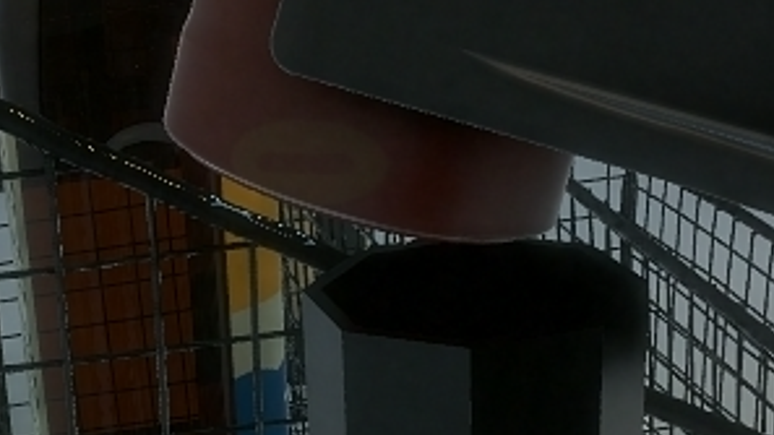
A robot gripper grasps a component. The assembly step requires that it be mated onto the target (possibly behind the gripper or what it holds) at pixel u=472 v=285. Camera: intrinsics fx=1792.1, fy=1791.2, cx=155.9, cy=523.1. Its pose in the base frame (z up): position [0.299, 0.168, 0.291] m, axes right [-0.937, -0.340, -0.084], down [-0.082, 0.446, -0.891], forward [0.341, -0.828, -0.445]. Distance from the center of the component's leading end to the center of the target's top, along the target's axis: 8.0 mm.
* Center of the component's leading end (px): (353, 184)
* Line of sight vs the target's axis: 71 deg
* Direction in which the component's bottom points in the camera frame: [-0.23, 0.88, 0.41]
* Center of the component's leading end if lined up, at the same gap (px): (471, 187)
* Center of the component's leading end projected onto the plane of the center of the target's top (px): (356, 281)
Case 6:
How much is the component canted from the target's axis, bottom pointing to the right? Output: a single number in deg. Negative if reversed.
-18
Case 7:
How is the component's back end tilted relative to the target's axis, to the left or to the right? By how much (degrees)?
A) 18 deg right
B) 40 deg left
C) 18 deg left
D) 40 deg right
A
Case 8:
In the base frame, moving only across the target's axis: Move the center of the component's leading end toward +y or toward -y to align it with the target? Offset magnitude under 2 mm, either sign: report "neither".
neither
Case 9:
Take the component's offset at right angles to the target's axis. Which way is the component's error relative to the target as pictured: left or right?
Left
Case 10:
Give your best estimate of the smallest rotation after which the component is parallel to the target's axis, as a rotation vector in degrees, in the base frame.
[-7, 17, 0]
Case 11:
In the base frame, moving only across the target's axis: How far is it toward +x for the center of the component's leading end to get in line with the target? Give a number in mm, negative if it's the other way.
-9.4
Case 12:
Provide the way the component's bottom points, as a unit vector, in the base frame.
[0.29, 0.13, -0.95]
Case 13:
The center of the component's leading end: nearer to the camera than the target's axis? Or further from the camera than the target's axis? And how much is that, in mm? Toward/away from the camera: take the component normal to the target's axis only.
Further, 2.2 mm
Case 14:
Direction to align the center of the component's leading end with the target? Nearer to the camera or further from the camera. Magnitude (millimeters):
Nearer, 2.2 mm
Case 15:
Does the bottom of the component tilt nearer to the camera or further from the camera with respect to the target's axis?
Nearer
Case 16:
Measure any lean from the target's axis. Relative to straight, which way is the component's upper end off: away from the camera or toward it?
Its upper end is off away from the camera.
